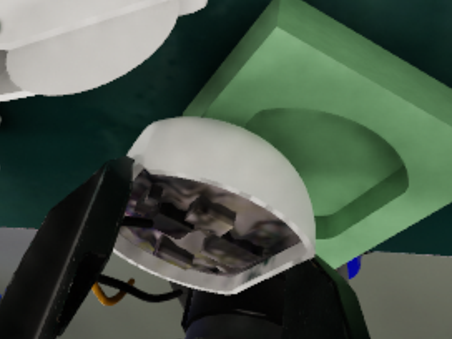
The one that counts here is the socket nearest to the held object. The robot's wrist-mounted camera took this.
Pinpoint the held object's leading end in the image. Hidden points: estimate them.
[213, 166]

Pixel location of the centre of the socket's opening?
[299, 181]

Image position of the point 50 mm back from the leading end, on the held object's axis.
[174, 311]

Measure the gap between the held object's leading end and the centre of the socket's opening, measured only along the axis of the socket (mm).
5.9 mm

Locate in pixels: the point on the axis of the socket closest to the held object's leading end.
[298, 194]

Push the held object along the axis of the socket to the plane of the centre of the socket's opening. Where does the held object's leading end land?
[216, 154]

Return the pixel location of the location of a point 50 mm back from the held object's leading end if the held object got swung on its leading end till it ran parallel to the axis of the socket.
[182, 308]

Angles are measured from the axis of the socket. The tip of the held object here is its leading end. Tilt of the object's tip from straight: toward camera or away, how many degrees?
Toward, 4.4°

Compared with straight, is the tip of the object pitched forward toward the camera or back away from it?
The tip is pitched forward toward the camera.

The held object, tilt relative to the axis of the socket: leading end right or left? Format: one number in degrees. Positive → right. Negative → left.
2.9

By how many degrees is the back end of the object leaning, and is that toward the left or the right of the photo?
2.9°, toward the left.

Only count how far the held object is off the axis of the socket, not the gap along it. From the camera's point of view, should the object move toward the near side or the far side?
Toward the far side.

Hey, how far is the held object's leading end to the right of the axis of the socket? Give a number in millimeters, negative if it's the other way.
-33.6

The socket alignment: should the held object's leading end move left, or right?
right
